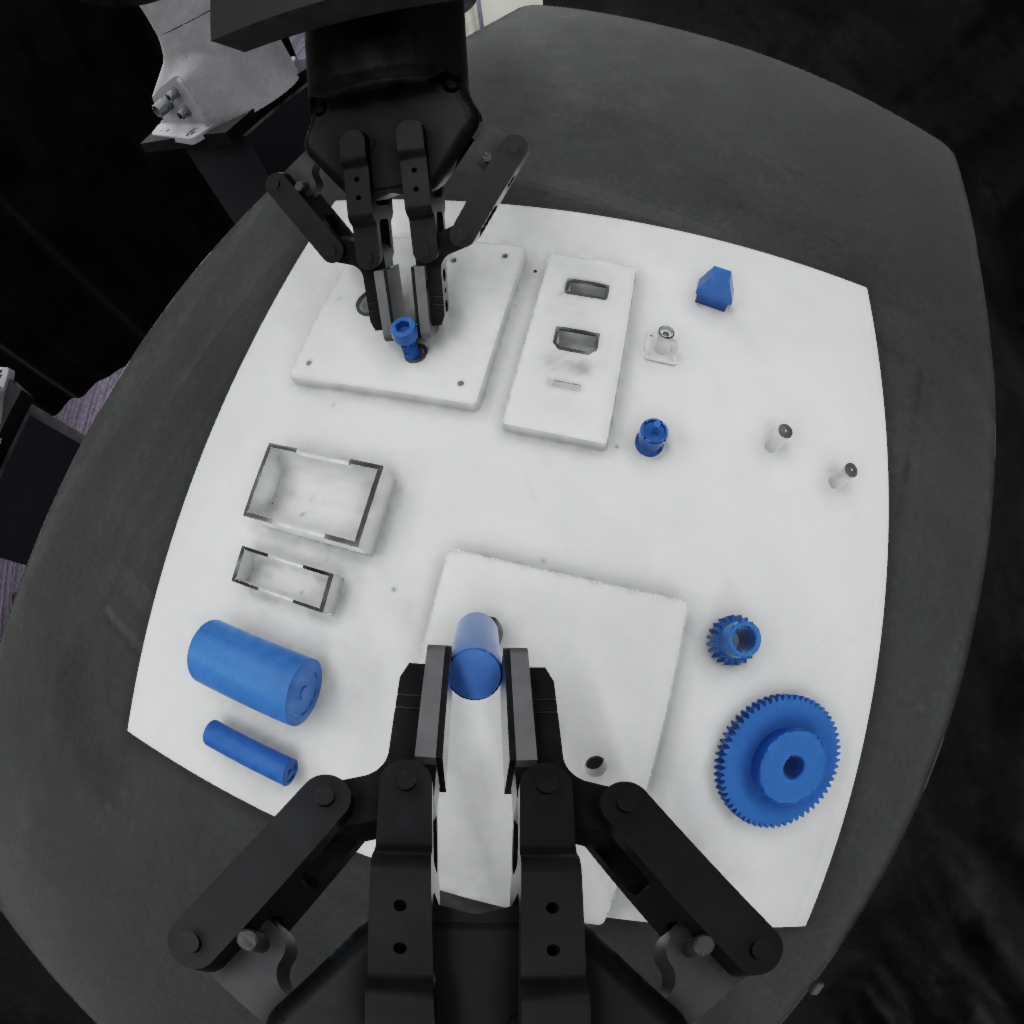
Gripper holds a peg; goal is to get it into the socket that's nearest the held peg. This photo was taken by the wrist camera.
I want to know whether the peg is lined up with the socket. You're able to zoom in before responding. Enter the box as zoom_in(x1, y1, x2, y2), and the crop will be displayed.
zoom_in(420, 580, 540, 700)
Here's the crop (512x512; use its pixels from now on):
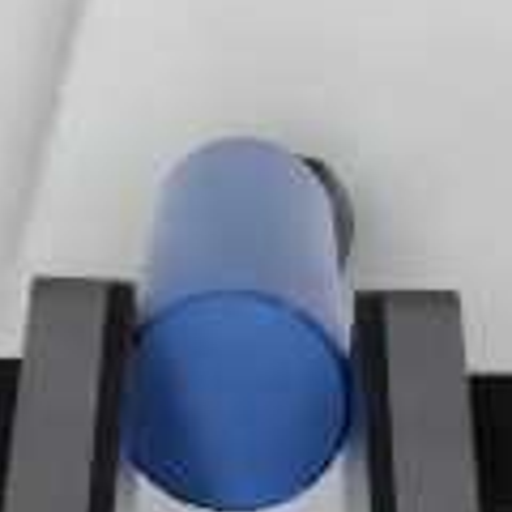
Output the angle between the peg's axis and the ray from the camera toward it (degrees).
14 deg
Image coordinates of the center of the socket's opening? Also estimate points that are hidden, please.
(267, 228)
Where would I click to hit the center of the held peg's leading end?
(242, 223)
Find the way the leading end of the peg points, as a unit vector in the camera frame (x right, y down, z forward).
[-0.06, -0.01, 1.00]
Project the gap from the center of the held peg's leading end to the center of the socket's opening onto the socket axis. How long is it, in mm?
Unclear from nearly end-on: about 2 to 24 mm. A side view would settle it.
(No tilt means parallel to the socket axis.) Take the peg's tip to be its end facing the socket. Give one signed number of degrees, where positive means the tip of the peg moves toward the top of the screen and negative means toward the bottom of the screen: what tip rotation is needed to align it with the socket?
-16
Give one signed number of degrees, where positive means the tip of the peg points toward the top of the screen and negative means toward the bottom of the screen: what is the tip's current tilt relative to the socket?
16
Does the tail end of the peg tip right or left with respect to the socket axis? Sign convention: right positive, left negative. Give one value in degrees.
8
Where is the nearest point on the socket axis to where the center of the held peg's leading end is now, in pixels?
(240, 221)
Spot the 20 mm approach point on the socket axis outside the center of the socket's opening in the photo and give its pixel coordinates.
(237, 220)
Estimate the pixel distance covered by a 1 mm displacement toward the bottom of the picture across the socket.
10.2
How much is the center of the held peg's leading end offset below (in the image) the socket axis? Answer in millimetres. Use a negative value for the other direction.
0.2
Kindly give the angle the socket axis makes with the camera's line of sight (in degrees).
8 deg
